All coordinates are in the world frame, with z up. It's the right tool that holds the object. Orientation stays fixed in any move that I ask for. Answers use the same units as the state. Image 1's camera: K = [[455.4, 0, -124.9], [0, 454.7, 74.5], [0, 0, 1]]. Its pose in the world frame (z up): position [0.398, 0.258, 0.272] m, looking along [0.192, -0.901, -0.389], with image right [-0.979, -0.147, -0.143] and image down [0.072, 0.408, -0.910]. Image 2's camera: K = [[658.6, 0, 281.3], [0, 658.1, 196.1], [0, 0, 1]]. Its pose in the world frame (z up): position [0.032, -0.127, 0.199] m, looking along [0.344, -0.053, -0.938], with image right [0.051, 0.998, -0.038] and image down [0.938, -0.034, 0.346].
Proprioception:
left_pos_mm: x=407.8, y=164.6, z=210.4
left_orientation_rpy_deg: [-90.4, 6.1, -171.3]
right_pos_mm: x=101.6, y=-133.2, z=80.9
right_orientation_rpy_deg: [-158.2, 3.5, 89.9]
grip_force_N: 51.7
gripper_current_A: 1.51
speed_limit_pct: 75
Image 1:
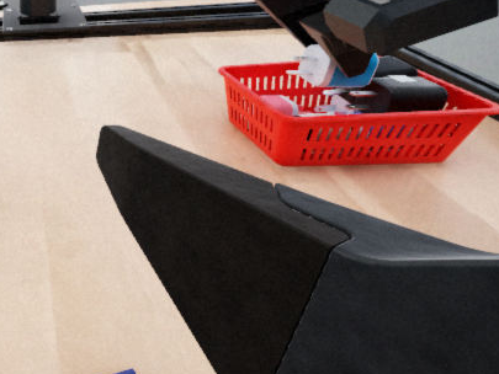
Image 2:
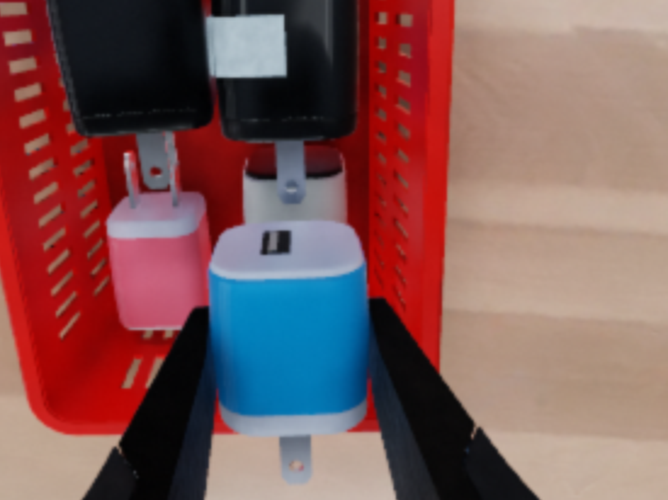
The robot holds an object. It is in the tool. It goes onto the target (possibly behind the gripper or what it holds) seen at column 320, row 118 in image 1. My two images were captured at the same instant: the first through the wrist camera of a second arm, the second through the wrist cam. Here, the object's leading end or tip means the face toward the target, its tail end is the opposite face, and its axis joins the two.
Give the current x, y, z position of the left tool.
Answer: x=407.8, y=164.6, z=210.4
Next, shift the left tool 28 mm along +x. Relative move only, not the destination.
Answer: x=28.0, y=0.0, z=0.0
